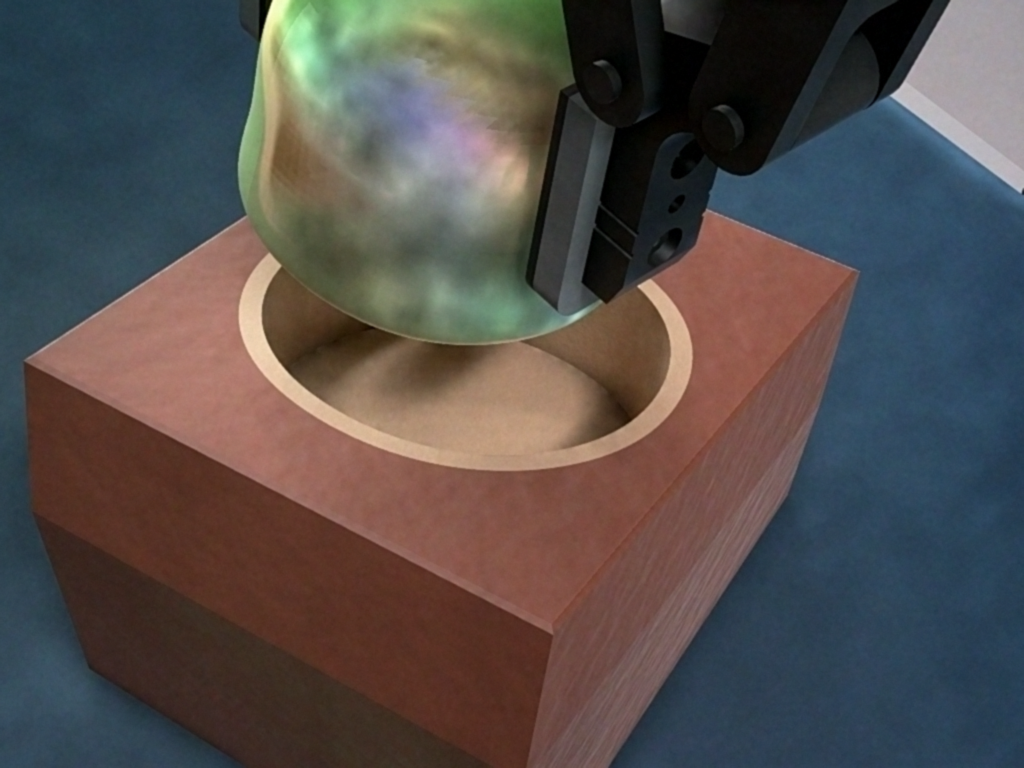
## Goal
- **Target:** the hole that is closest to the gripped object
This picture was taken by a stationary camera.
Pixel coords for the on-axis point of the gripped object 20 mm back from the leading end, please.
(460, 111)
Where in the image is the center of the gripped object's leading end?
(437, 214)
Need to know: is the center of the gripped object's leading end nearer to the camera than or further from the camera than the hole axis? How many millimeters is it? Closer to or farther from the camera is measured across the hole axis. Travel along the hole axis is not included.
5 mm further
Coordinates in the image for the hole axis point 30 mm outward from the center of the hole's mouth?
(491, 161)
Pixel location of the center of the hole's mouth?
(468, 323)
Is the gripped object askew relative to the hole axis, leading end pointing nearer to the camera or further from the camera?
further
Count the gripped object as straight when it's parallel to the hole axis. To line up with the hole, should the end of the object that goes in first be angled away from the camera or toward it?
toward
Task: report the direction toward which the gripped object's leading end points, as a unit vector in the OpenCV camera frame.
[-0.19, 0.69, 0.70]
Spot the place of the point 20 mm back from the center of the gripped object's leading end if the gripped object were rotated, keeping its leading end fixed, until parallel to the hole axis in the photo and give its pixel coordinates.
(451, 100)
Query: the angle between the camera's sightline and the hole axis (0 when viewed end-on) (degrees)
55
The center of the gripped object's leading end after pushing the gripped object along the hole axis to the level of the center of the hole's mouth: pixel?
(427, 301)
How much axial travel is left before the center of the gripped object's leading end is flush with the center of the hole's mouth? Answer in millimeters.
17 mm
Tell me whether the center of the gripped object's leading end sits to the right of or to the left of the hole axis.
left
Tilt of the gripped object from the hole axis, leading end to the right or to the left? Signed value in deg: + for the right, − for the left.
-4
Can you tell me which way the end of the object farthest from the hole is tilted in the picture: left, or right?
Right
